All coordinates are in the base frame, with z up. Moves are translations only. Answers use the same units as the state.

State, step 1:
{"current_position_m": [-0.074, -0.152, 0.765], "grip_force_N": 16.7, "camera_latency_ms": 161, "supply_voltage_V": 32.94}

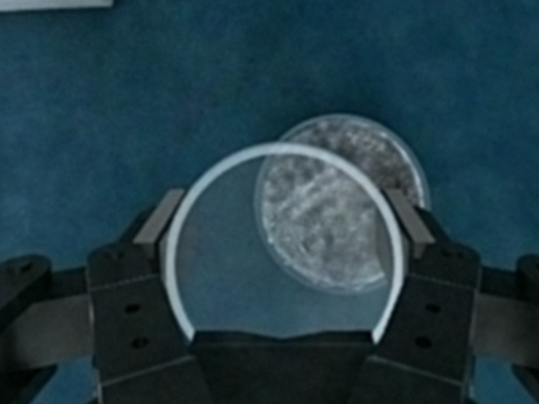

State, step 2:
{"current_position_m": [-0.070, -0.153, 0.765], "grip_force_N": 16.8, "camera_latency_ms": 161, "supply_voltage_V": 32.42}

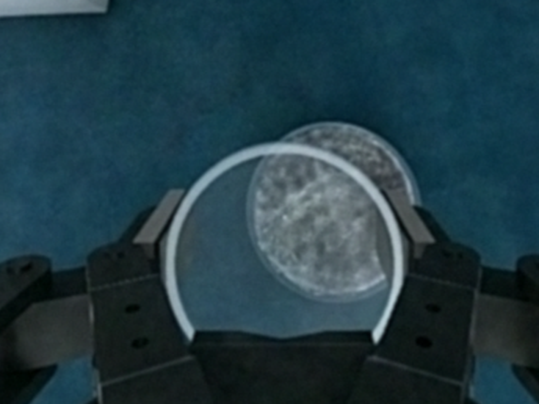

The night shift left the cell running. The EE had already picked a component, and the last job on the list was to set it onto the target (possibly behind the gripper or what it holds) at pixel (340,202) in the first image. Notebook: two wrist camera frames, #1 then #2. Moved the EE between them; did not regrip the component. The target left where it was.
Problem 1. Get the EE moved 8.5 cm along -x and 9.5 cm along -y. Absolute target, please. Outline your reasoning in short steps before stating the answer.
Now at [-0.070, -0.153, 0.765]
Move by [-0.085, -0.095, 0.000]
x: -0.070 - 0.085 = -0.155
y: -0.153 - 0.095 = -0.248
z: 0.765 + 0.000 = 0.765
Final answer: [-0.155, -0.248, 0.765]

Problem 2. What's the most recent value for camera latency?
161 ms

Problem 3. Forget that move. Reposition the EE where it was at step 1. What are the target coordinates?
[-0.074, -0.152, 0.765]
